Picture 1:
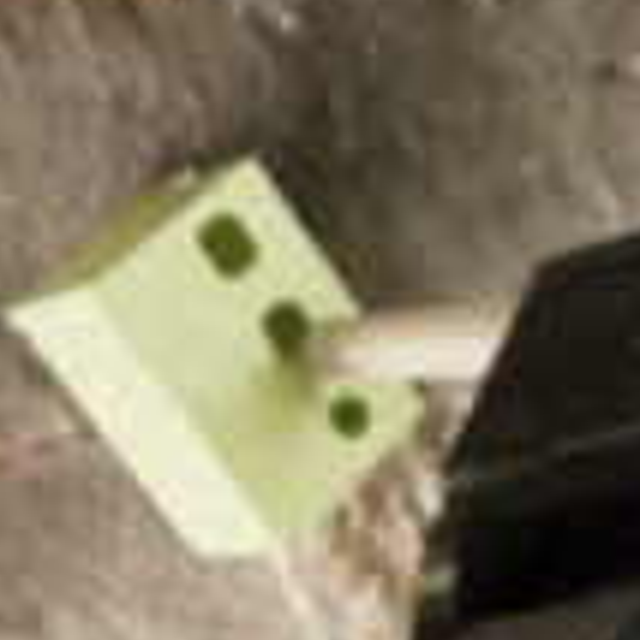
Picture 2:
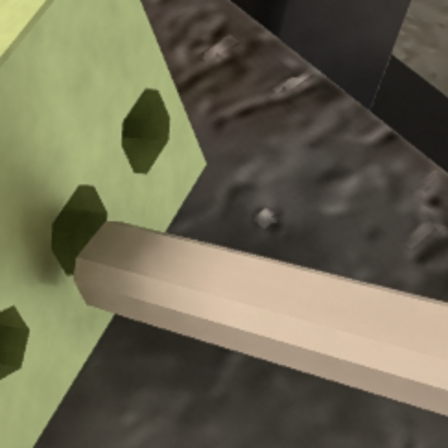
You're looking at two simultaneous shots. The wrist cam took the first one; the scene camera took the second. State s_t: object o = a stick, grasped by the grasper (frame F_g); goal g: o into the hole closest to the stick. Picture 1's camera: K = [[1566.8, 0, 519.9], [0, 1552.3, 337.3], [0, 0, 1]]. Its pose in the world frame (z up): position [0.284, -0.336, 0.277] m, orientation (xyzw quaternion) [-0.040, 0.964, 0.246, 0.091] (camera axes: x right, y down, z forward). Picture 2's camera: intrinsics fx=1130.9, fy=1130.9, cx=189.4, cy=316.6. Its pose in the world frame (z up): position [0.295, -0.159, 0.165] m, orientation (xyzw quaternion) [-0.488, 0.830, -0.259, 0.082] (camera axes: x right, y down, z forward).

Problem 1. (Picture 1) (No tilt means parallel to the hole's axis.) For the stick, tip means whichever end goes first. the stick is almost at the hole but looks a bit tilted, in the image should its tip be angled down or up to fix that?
its tip should be angled down.
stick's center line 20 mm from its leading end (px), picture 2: (237, 300)
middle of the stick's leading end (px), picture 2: (103, 262)
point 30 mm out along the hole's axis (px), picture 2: (288, 256)
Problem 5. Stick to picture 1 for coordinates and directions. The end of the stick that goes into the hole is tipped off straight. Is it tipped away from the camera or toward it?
toward
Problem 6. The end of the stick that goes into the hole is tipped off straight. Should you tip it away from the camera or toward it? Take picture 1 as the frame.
away
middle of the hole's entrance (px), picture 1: (290, 332)
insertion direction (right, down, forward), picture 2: [-0.85, -0.14, 0.51]
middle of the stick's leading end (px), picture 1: (325, 350)
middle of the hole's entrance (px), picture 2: (80, 230)
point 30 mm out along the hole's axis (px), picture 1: (389, 309)
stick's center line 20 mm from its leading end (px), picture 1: (400, 345)
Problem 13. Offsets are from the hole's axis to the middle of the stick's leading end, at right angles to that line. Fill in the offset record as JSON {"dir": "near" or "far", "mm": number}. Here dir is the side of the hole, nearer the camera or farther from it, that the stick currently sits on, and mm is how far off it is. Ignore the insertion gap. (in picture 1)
{"dir": "far", "mm": 2}
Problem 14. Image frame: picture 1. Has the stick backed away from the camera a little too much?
Yes
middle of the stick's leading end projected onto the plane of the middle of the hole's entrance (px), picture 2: (61, 257)
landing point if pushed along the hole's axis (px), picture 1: (304, 354)
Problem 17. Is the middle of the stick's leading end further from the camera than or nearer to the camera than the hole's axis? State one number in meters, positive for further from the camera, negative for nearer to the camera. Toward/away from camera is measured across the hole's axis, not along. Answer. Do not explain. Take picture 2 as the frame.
-0.003
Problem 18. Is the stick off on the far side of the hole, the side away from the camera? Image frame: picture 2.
No
